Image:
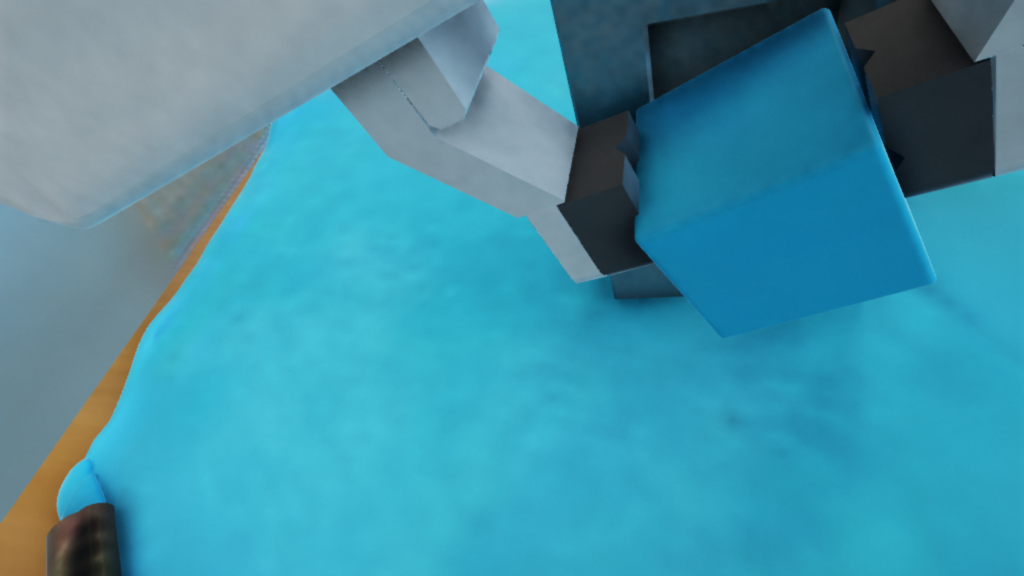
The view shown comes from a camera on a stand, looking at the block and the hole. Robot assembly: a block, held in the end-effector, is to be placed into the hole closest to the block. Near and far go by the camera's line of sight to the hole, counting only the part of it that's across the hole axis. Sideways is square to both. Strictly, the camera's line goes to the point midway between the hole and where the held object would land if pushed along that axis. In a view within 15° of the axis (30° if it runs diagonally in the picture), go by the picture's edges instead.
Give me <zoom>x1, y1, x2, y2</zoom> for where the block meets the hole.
<zoom>540, 0, 970, 430</zoom>
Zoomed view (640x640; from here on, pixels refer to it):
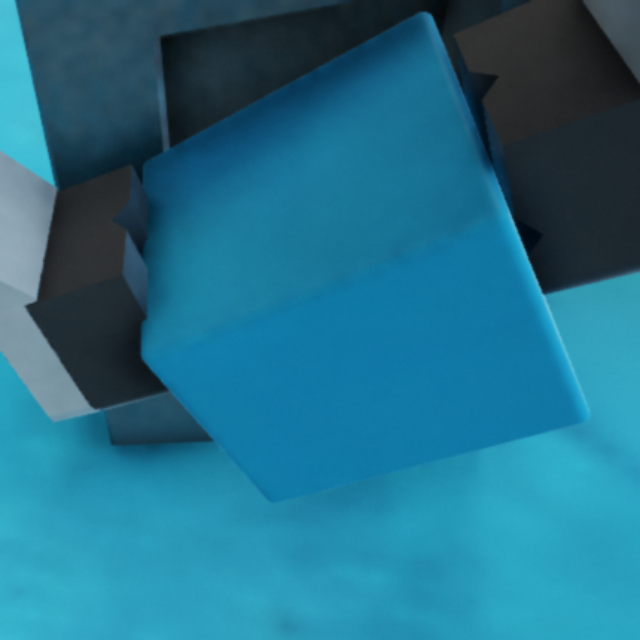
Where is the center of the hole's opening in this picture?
(312, 139)
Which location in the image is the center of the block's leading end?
(323, 186)
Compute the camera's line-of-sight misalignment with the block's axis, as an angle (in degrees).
38°
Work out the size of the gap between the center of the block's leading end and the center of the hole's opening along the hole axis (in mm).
6 mm
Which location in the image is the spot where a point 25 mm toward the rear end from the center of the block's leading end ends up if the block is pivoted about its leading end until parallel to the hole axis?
(356, 362)
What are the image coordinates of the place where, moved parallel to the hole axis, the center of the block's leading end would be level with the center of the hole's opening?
(317, 153)
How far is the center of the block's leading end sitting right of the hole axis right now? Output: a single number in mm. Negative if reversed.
0
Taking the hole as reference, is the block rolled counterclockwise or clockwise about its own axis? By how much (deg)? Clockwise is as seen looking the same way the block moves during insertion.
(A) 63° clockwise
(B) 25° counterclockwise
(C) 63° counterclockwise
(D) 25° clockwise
B
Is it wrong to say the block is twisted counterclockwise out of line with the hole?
No
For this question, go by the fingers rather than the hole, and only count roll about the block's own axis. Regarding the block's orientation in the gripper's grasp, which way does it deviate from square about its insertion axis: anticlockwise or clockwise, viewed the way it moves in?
Anticlockwise
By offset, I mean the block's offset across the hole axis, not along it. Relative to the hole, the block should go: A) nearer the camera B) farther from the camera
A
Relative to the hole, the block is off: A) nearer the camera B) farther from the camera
B
